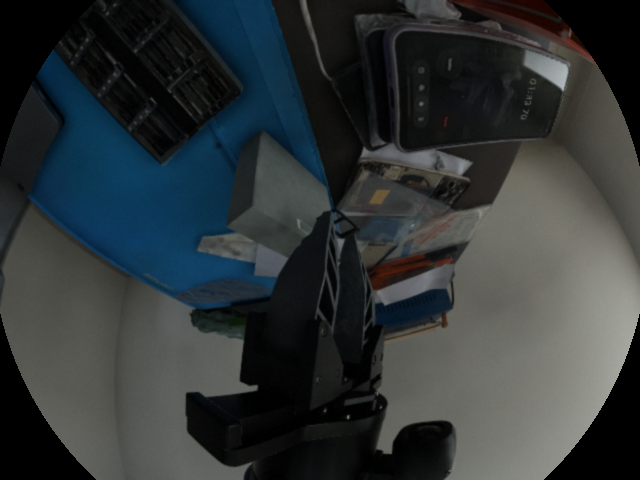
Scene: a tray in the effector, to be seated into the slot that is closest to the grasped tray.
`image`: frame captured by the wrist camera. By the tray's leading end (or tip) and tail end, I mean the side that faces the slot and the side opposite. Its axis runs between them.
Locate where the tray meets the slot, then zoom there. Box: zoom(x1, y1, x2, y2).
zoom(260, 190, 370, 300)
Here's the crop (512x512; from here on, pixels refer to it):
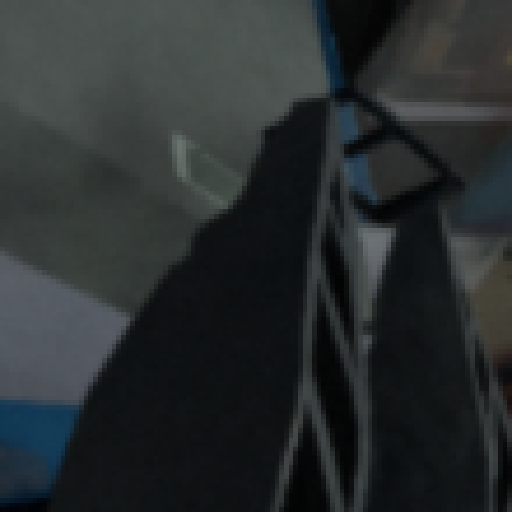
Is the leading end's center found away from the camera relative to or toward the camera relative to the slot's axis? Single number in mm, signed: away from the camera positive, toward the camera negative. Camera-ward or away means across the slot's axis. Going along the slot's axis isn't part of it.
-7.5
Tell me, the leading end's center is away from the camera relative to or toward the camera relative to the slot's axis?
Toward
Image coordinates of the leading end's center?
(322, 184)
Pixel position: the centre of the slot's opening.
(267, 214)
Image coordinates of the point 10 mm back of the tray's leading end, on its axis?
(388, 152)
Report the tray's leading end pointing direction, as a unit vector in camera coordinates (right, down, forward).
[-0.81, 0.38, 0.44]
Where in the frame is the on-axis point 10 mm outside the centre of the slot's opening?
(325, 184)
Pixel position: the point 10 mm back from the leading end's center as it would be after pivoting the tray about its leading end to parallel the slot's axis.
(387, 151)
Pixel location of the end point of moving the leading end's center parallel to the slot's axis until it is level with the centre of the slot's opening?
(245, 224)
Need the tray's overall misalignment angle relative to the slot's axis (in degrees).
1.5 degrees
